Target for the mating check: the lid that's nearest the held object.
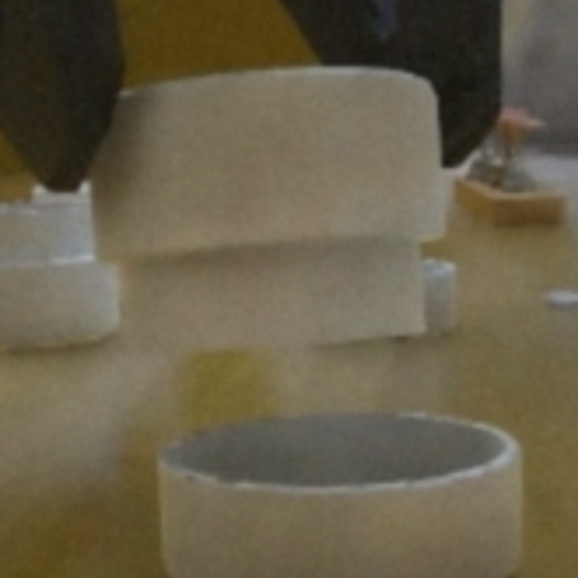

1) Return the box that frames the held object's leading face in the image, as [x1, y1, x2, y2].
[129, 332, 424, 355]
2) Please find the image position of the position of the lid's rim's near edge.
(342, 486)
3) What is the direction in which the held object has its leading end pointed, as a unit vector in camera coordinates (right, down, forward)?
[0.07, 1.00, 0.06]
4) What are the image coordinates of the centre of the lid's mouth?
(337, 447)
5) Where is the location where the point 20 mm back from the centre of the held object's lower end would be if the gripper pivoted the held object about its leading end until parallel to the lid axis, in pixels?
(269, 135)
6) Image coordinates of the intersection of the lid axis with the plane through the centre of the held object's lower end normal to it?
(335, 355)
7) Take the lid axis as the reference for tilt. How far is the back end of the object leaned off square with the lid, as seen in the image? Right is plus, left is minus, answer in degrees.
-2°
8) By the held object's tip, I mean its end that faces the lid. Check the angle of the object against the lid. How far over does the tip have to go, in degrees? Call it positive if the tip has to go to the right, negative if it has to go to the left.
-2°
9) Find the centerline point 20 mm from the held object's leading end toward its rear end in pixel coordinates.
(261, 137)
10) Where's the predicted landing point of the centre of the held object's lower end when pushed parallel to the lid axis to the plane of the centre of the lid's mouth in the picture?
(279, 430)
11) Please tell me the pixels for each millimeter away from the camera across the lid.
2.3
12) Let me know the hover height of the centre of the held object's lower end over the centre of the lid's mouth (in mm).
8.7 mm
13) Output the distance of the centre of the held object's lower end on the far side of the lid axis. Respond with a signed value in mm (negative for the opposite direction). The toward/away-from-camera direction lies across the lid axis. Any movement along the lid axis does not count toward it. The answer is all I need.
8.4
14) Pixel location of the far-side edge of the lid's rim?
(334, 414)
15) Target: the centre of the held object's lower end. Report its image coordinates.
(276, 343)
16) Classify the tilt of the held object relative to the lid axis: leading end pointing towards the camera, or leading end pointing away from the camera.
Towards
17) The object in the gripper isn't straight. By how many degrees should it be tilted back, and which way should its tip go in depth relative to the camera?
8°, tip away from the camera
